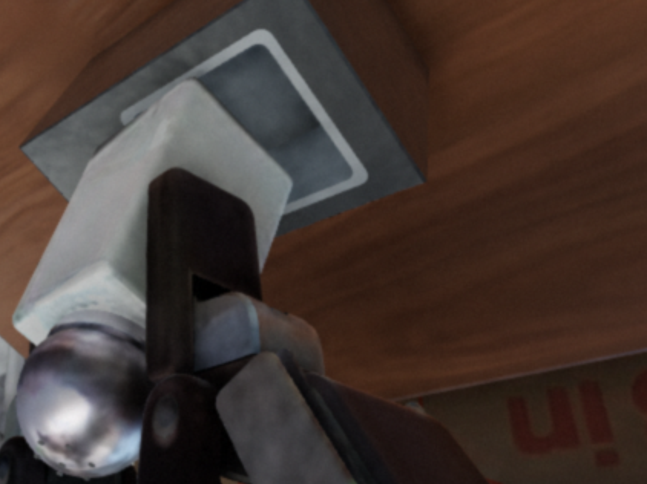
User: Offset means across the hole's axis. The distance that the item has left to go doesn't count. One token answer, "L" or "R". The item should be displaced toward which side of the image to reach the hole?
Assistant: R
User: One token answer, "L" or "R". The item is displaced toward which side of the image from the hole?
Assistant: L
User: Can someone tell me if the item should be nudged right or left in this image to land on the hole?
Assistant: It should be nudged right.
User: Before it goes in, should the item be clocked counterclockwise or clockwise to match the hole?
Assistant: clockwise
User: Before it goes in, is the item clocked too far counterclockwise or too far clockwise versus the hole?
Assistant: counterclockwise
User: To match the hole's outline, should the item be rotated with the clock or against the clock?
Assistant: with
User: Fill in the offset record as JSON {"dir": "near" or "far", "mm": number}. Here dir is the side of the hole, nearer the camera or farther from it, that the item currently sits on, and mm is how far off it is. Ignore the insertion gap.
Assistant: {"dir": "far", "mm": 6.6}
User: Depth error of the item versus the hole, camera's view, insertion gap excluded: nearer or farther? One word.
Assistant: farther
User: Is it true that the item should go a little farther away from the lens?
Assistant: No
